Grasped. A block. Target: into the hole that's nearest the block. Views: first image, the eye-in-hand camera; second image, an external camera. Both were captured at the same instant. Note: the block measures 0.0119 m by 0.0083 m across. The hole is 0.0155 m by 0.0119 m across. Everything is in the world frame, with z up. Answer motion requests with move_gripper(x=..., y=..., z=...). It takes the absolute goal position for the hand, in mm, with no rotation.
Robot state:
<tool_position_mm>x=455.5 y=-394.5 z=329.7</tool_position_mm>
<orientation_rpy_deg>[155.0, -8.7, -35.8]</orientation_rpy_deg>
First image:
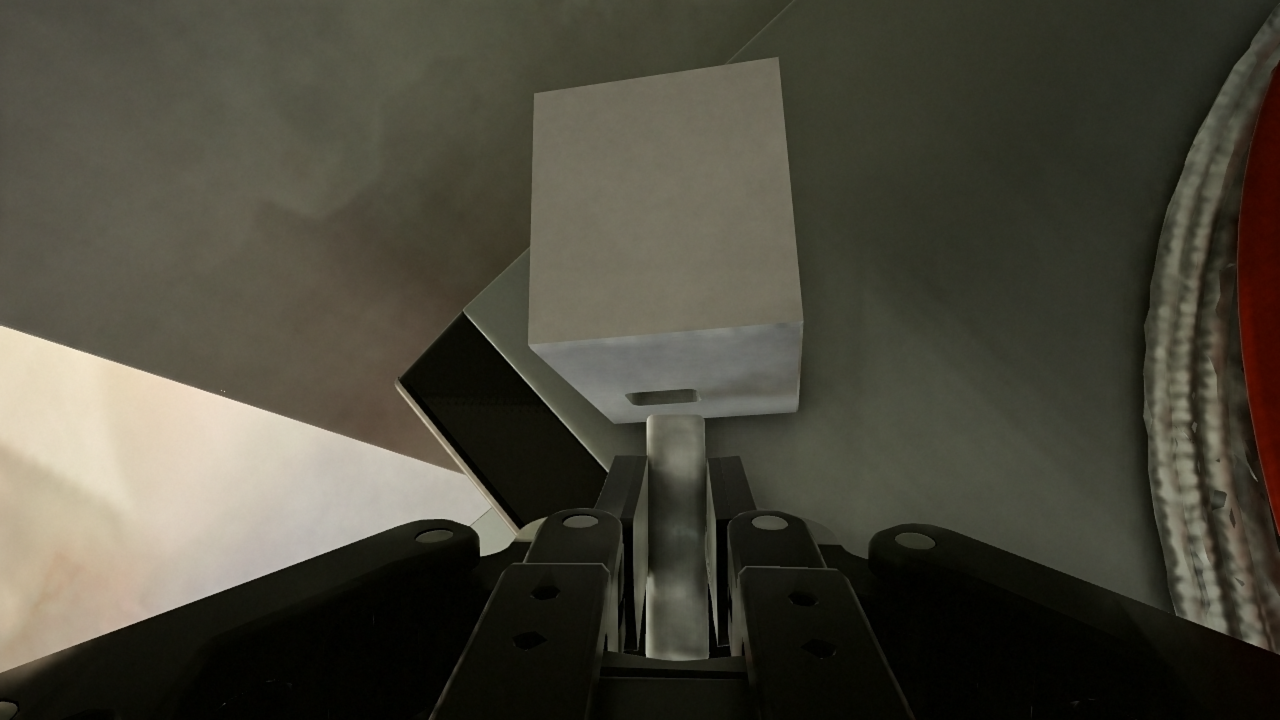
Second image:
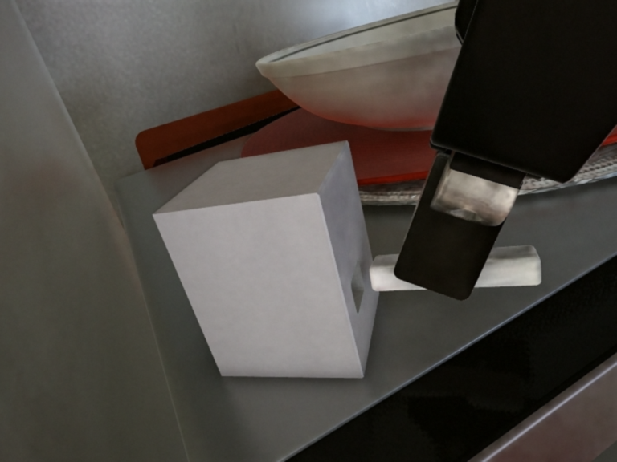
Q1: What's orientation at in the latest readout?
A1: [155.0, -8.7, -35.8]
